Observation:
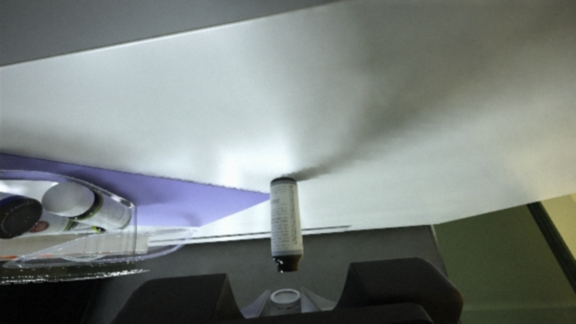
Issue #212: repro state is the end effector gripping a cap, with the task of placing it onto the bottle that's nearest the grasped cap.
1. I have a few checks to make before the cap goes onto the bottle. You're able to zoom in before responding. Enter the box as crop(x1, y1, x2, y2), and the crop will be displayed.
crop(220, 224, 320, 324)
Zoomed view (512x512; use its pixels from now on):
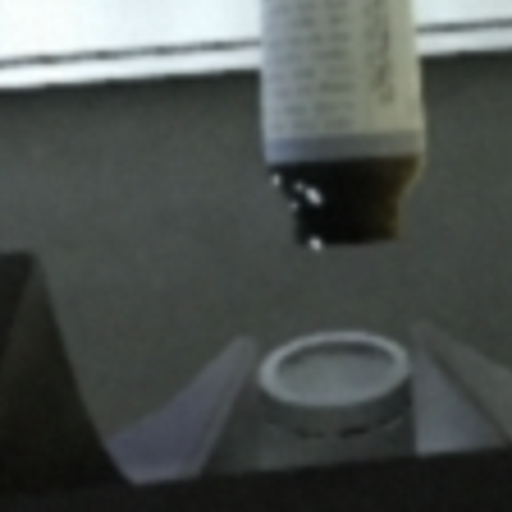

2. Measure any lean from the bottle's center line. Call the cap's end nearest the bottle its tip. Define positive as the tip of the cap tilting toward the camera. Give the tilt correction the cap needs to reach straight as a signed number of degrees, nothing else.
-13.4

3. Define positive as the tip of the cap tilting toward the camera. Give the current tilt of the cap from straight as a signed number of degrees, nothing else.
13.4

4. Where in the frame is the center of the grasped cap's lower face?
(335, 366)

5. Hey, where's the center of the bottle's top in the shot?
(349, 239)

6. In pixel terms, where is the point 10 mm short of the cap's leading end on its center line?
(339, 449)

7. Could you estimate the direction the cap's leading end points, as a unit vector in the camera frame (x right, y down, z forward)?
[-0.06, -0.98, 0.19]

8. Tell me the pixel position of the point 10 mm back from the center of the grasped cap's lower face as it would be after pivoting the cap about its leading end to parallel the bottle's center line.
(339, 456)

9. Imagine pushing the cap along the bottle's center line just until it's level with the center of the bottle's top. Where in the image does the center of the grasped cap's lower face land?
(329, 243)
